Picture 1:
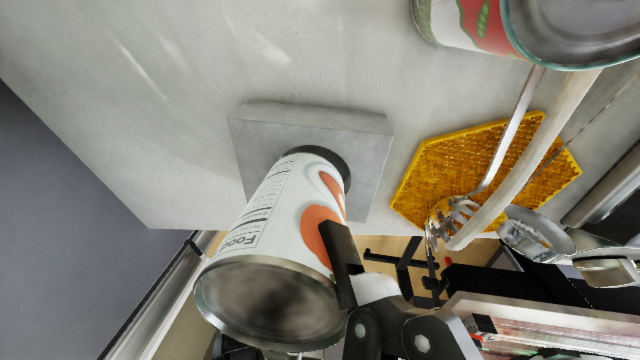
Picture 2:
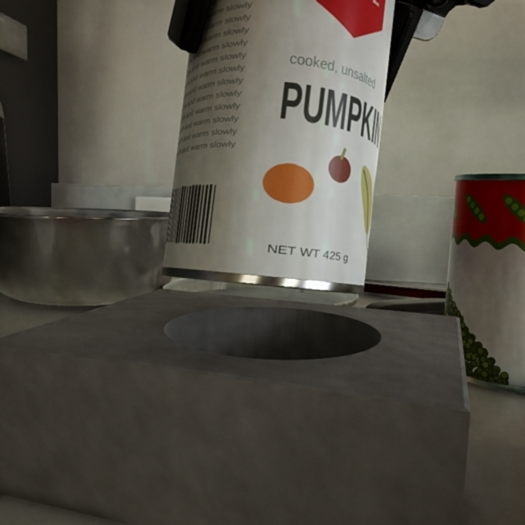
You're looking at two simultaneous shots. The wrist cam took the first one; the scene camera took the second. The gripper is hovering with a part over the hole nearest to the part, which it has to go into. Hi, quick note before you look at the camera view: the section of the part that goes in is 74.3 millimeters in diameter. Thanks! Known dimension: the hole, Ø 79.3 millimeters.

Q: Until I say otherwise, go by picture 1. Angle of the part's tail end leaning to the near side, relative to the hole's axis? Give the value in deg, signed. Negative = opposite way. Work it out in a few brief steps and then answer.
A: Leading end at (305, 188)
50 mm back along its center line: (295, 223)
If it were straight, that would be at (294, 231)
The difference has a component of 6.9 px to the near side
At about 0.83 px/mm, that's 6.9 / 0.83 = 8.3 mm
Its tail end leans asin(8.3 / 50) = 10° that way, so its leading end points to the far side
Answer: +10

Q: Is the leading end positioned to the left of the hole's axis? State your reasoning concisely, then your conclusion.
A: Leading end at (305, 188), hole at (312, 179)
Gap along the axis ≈ 15.0 mm
Pushed straight in, it lands at (307, 178)
Its miss has a component of 4.7 px left
Scale that way ≈ 0.99 px/mm
Offset = 4.7 / 0.99 = 4.7 mm
Answer: Yes
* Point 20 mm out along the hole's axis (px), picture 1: (309, 193)
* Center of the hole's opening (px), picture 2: (272, 328)
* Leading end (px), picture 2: (262, 286)
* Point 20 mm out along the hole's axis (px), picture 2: (274, 274)
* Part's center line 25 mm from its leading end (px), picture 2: (269, 218)
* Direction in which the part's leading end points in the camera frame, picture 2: [-0.11, 0.99, -0.03]
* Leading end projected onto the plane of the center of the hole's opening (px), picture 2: (261, 326)

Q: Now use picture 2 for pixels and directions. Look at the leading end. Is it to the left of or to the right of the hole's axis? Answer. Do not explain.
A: Left
